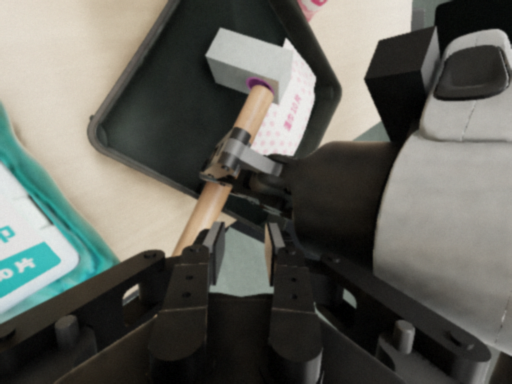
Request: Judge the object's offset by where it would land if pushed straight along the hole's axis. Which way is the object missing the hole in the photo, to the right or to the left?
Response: It's missing it to the right.
